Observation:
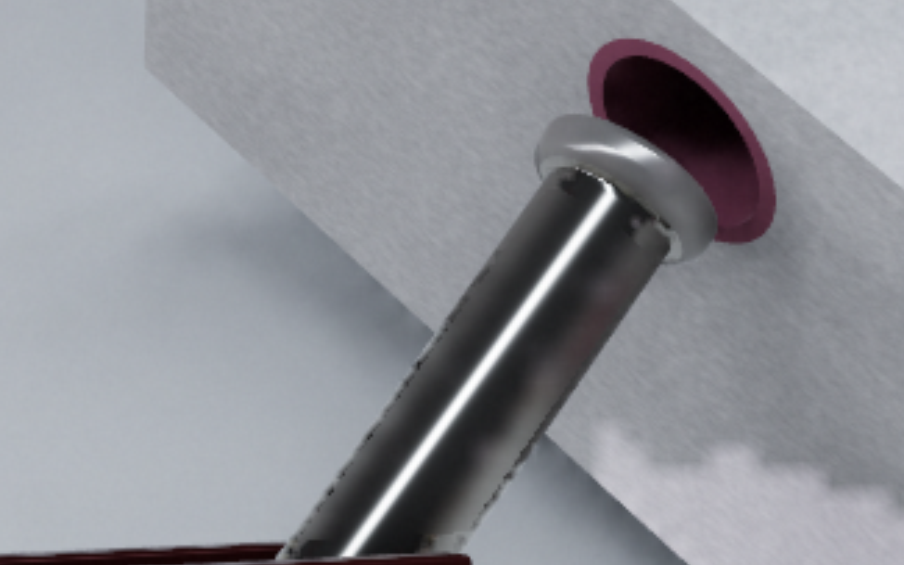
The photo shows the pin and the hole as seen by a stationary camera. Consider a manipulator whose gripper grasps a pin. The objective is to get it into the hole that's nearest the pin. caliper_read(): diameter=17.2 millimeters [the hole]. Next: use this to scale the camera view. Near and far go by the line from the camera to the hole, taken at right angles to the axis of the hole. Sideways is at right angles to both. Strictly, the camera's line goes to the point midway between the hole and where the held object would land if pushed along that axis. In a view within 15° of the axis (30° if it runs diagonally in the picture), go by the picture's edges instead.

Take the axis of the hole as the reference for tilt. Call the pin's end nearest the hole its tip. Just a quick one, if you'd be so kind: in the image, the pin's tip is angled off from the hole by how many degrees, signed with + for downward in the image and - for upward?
-14.4°
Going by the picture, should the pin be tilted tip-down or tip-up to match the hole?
tip-down
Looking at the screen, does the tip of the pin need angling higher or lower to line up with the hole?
Lower
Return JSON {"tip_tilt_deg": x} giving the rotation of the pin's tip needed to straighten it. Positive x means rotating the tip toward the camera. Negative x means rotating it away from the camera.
{"tip_tilt_deg": -8.1}
